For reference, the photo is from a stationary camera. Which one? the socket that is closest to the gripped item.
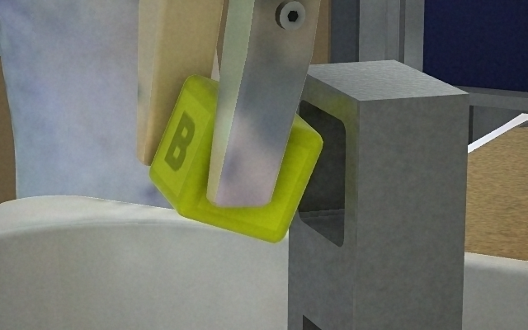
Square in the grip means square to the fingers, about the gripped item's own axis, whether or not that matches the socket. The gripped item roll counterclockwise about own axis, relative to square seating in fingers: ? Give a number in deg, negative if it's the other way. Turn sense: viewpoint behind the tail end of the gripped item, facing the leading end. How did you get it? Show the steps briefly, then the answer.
Across its leading end, its midline runs from (265, 226) to (308, 122)
Square in the fingers, that would run from (267, 227) to (306, 120)
So it's rolled about 6° clockwise
So: -6

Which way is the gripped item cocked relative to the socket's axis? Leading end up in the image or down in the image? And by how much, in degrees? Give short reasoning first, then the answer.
Leading end at (286, 174)
30 mm back along its center line: (194, 146)
If it were straight, that would be at (187, 182)
The difference has a component of 35.5 px up in the image
At about 3.54 px/mm, that's 35.5 / 3.54 = 10.0 mm
Its tail end leans asin(10.0 / 30) = 19° that way, so its leading end points down in the image
So: Down, 19 deg

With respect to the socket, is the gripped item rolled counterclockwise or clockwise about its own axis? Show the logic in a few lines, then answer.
Across its leading end, its midline runs from (265, 226) to (308, 122)
Matched to the socket, that would run from (267, 227) to (306, 120)
So it's rolled about 6° clockwise
So: Clockwise

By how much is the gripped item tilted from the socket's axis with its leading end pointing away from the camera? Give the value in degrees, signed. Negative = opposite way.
7

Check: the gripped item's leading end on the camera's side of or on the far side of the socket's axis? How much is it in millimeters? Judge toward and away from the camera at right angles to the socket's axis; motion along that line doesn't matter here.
0.0 mm

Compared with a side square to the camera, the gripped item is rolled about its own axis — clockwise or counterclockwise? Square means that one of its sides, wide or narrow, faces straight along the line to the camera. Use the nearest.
Clockwise

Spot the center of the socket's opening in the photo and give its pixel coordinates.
(321, 172)

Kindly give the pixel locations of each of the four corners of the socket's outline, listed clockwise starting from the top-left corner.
(299, 97), (346, 123), (343, 250), (297, 218)

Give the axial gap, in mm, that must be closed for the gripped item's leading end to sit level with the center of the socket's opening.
10.6 mm

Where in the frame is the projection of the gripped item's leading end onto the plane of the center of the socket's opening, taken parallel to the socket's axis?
(321, 171)
